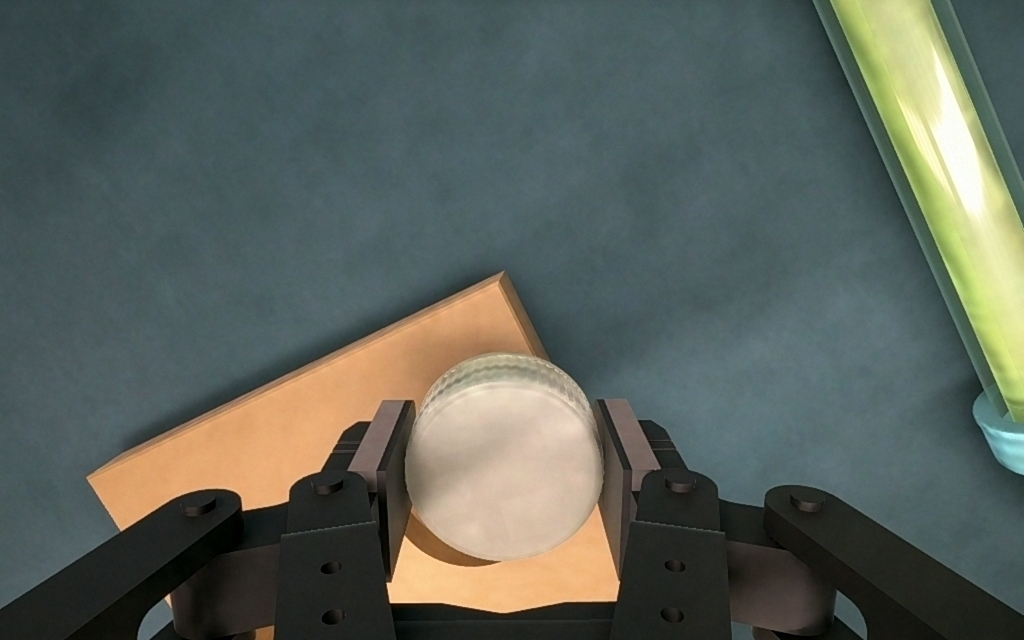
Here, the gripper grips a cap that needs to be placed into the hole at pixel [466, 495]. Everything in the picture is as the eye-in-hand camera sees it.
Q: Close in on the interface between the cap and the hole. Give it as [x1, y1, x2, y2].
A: [160, 30, 770, 640]
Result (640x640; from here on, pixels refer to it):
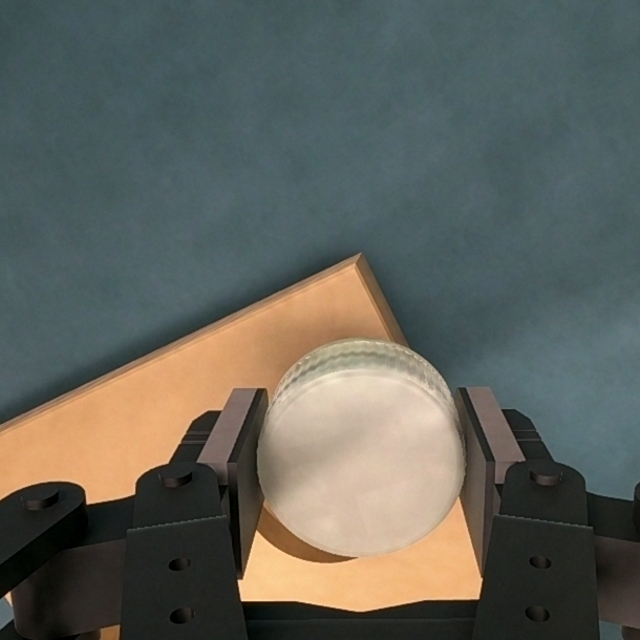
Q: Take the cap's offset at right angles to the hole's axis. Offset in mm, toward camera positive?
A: 30 mm
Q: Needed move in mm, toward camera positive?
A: -30 mm
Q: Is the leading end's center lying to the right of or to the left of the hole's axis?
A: right
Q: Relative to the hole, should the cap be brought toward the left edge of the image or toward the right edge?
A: It should be brought toward the left edge.
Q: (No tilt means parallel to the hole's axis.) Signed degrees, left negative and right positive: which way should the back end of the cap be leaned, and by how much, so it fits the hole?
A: -4°
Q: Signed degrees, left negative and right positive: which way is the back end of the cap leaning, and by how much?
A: +4°
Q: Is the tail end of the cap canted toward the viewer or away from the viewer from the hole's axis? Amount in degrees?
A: 1° toward
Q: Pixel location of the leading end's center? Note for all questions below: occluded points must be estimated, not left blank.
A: (362, 428)
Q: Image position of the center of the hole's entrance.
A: (321, 487)
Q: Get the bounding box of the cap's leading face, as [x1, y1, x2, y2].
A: [267, 336, 457, 514]
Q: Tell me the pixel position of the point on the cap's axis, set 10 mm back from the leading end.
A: (361, 448)
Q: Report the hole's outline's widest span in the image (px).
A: 169
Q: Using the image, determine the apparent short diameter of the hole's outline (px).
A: 152
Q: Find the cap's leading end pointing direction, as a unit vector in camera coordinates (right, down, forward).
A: [0.00, -0.23, 0.97]
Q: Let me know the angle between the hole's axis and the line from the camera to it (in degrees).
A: 29
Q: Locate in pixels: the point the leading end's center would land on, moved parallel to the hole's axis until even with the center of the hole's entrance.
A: (371, 390)
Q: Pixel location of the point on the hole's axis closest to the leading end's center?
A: (305, 538)
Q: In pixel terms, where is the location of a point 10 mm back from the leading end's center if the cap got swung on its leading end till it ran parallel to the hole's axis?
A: (357, 448)
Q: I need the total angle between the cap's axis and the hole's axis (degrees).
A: 5
